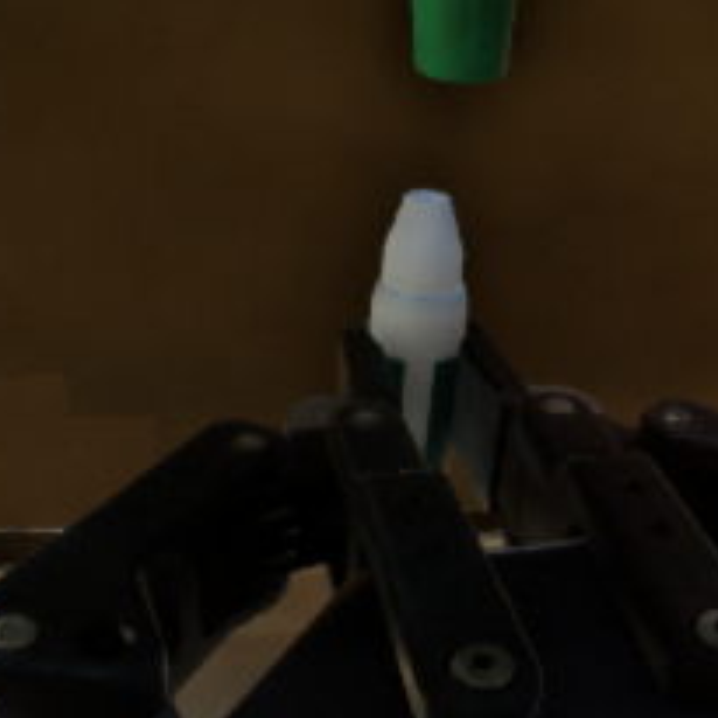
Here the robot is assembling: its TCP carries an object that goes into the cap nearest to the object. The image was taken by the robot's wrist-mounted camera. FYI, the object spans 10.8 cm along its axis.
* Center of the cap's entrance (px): (460, 69)
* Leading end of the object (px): (427, 196)
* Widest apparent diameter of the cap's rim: 82 px
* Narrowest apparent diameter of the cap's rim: 23 px
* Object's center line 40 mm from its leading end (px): (410, 395)
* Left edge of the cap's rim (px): (419, 66)
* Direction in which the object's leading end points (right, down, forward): [0.00, -0.93, -0.36]
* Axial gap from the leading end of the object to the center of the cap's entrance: 21.1 mm
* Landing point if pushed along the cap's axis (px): (434, 82)
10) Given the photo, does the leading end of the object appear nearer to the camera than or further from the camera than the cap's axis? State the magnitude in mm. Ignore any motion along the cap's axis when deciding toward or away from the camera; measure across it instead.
Can't tell exactly from this view: probably between 15.0 mm nearer and 5.0 mm nearer. A closer look or another angle would help.
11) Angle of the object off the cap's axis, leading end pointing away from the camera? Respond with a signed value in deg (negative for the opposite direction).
+9
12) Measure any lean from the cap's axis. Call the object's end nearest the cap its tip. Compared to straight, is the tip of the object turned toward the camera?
No
